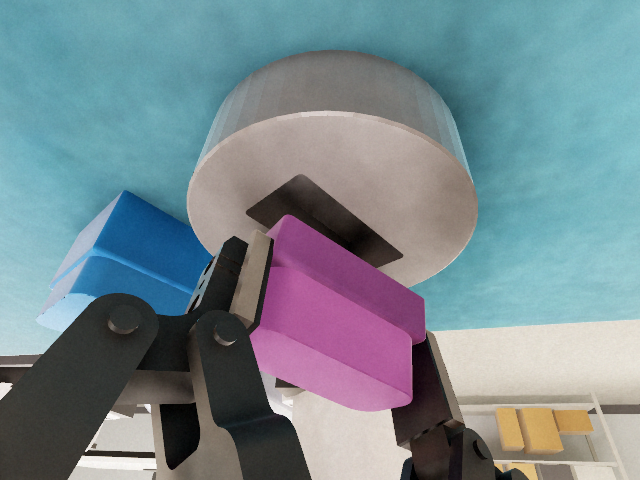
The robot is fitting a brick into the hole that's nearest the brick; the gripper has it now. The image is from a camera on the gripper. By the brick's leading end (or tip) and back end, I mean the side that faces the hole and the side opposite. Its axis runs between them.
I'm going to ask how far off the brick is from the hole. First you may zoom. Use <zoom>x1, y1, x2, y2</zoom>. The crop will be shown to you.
<zoom>170, 120, 490, 440</zoom>
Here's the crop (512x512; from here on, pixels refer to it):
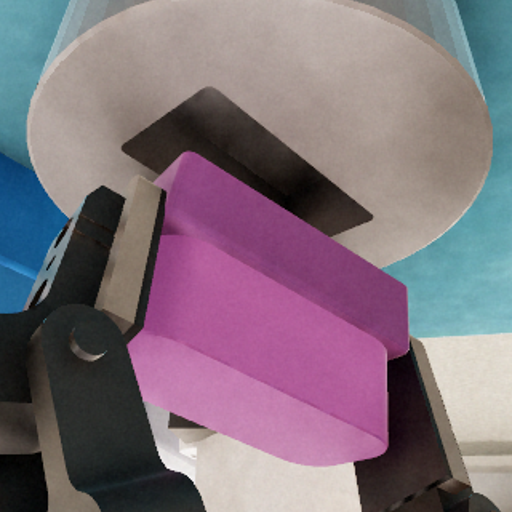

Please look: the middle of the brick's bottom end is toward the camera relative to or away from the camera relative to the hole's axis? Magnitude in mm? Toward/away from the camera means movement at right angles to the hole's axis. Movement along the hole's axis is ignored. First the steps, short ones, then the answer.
Leading end at [265, 252], hole at [255, 185]
Gap along the axis ≈ 20.9 mm
Pushed straight in, it lands at [267, 184]
Its miss has a component of 1.6 px toward the camera
Scale that way ≈ 2.31 px/mm
Offset = 1.6 / 2.31 = 0.7 mm
So: toward, 0.7 mm

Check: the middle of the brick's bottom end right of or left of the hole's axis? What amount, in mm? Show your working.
Leading end at [265, 252], hole at [255, 185]
Gap along the axis ≈ 20.9 mm
Pushed straight in, it lands at [267, 184]
Its miss has a component of 12.2 px right
Scale that way ≈ 3.79 px/mm
Offset = 12.2 / 3.79 = 3.2 mm
So: right, 3.2 mm

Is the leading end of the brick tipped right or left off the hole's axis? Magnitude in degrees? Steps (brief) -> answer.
Leading end at [265, 252]
30 mm back along its center line: [245, 369]
If it were straight, that would be at [261, 376]
The difference has a component of 16.3 px left
At about 4.82 px/mm, that's 16.3 / 4.82 = 3.4 mm
Its back end leans asin(3.4 / 30) = 7° that way, so its leading end points right
So: right, 7°

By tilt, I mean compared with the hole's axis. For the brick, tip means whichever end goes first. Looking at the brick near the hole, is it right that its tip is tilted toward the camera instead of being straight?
No

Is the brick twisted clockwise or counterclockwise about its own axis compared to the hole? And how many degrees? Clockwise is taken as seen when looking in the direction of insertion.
counterclockwise, 11°

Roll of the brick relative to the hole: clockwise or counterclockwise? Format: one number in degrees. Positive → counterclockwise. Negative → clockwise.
11

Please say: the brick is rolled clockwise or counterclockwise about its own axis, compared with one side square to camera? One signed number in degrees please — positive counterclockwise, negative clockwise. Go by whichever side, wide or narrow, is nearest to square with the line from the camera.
-32
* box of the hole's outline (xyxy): [117, 83, 377, 255]
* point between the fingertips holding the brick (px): [264, 289]
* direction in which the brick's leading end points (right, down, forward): [0.16, -0.73, 0.66]
